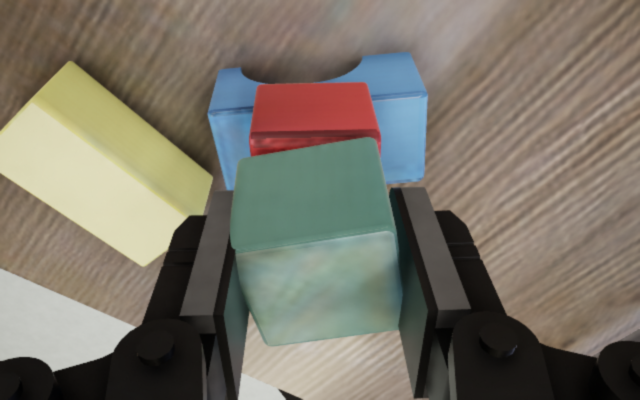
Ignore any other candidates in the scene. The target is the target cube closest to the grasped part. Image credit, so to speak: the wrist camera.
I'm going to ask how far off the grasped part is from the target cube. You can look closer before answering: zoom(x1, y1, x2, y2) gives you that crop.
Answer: zoom(180, 80, 410, 310)
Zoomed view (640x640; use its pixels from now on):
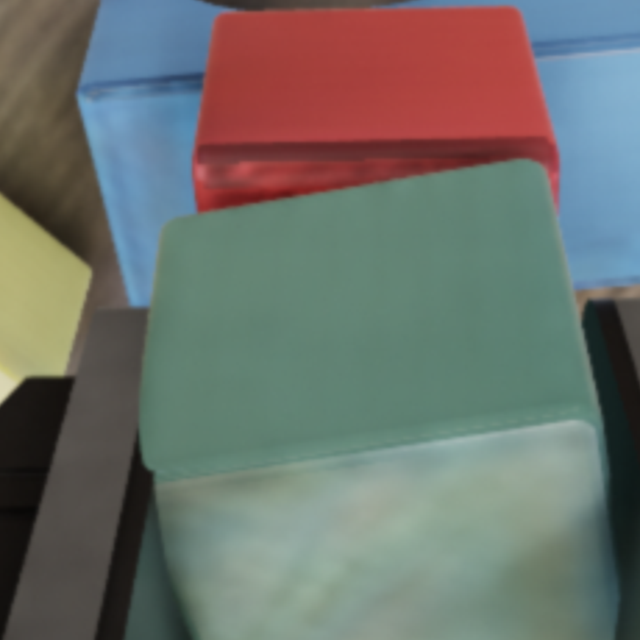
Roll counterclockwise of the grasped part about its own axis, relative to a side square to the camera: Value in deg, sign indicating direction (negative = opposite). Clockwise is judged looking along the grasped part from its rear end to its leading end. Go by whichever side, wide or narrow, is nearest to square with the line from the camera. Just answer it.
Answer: 9
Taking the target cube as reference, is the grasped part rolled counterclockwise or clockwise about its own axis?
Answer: counterclockwise
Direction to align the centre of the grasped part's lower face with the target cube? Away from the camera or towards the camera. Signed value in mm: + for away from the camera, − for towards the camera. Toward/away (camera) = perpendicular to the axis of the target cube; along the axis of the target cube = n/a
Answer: -0.3
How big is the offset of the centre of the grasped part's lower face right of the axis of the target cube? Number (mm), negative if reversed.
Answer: 0.1
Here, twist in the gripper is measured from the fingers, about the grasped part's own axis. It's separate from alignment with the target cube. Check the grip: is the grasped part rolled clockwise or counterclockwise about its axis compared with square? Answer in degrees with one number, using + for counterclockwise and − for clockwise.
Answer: 10
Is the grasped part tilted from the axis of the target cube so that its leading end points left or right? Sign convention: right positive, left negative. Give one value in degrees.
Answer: 0
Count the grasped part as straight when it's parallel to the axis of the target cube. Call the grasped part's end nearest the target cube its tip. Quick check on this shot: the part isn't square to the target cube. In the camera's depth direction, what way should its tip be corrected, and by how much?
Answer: Away from the camera, 4°
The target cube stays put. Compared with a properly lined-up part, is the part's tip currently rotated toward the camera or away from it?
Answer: The tip is rotated 4° toward the camera.
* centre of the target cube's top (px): (382, 313)
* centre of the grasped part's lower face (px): (383, 325)
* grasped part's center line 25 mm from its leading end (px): (392, 554)
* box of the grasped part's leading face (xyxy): [154, 147, 584, 474]
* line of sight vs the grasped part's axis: 40 degrees
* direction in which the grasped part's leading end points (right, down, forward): [-0.03, -0.64, 0.77]
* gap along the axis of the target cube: 1.3 mm
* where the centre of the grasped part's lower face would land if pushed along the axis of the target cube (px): (383, 316)
